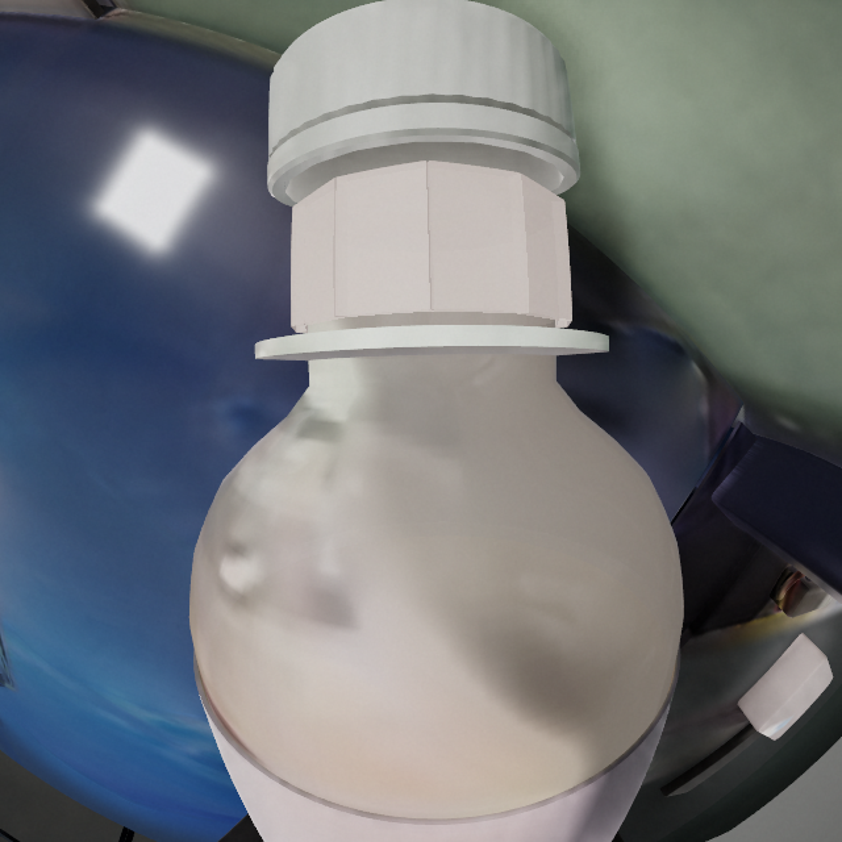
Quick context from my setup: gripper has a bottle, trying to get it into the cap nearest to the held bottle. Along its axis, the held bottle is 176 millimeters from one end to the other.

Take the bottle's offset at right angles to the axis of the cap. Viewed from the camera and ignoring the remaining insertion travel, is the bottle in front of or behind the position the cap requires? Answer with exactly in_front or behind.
in_front

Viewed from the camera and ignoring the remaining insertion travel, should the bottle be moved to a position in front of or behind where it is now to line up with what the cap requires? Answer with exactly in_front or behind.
behind

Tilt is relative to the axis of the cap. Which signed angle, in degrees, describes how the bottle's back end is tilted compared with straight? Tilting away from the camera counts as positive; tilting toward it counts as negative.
-9.7°

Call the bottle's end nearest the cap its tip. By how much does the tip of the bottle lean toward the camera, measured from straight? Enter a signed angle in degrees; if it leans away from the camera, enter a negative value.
-9.7°

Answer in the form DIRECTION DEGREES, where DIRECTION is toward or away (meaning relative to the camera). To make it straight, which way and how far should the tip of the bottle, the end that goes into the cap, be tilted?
toward 9.7
